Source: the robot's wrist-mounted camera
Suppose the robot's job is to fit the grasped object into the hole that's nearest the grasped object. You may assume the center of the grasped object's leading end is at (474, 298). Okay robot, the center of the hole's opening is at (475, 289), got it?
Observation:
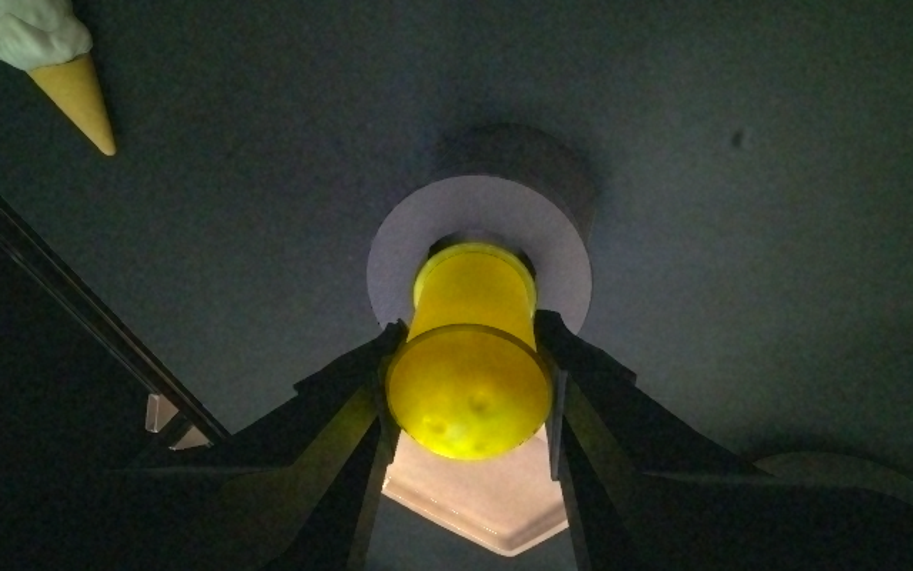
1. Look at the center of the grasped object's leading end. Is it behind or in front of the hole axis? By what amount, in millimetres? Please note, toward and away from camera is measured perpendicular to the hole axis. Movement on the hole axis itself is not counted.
0.2 mm behind
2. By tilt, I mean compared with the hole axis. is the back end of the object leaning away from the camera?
yes
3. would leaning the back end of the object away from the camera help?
no
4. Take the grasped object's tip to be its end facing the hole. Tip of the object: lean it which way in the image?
Right
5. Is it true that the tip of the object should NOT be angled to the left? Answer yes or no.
yes
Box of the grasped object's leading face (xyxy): [413, 241, 535, 348]
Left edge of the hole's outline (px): (415, 274)
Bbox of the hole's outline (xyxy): [414, 229, 538, 343]
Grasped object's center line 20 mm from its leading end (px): (471, 337)
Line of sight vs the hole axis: 24°
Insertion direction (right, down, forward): [0.14, -0.38, 0.91]
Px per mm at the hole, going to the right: 3.4
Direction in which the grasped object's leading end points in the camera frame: [0.07, -0.45, 0.89]
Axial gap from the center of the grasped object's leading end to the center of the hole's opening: 5.5 mm
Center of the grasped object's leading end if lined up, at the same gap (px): (473, 297)
